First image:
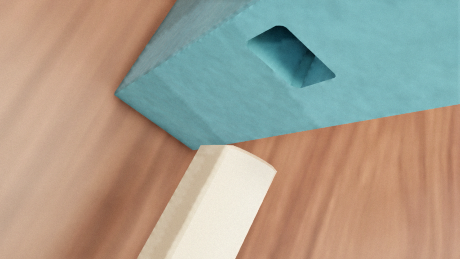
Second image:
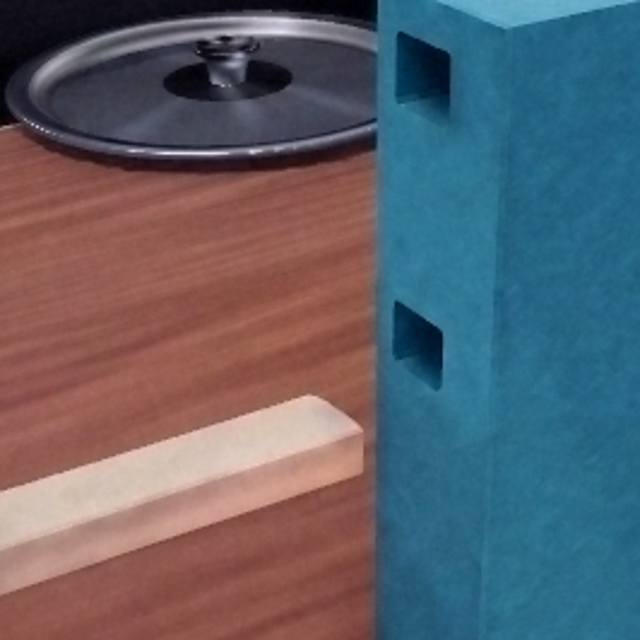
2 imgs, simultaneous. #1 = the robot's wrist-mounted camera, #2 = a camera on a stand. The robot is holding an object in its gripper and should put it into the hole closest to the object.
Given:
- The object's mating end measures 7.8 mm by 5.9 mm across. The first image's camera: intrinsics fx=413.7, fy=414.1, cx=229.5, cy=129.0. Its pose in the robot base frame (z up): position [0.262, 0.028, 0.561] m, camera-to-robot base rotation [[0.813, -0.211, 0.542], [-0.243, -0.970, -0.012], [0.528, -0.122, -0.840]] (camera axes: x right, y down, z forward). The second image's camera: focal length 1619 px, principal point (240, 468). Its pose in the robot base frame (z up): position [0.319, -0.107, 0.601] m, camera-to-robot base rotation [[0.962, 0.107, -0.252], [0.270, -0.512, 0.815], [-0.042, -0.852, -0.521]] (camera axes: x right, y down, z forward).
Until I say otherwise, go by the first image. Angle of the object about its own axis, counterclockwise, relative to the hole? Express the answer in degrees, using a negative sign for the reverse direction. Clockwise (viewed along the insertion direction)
-6
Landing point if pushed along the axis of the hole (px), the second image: (431, 405)
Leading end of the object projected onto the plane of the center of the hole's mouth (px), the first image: (275, 84)

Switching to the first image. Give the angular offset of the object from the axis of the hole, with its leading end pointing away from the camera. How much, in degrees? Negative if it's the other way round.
-1
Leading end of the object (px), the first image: (242, 151)
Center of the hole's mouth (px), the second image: (417, 345)

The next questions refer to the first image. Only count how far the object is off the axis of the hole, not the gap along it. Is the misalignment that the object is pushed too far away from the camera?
Yes
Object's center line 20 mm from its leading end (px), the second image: (157, 492)
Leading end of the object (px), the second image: (344, 432)
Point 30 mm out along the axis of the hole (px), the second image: (139, 427)
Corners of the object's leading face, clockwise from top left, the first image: (206, 134), (235, 132), (279, 169), (248, 168)

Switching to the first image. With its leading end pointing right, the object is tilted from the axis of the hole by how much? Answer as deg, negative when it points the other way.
0
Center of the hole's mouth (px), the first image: (289, 59)
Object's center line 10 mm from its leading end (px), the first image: (202, 231)
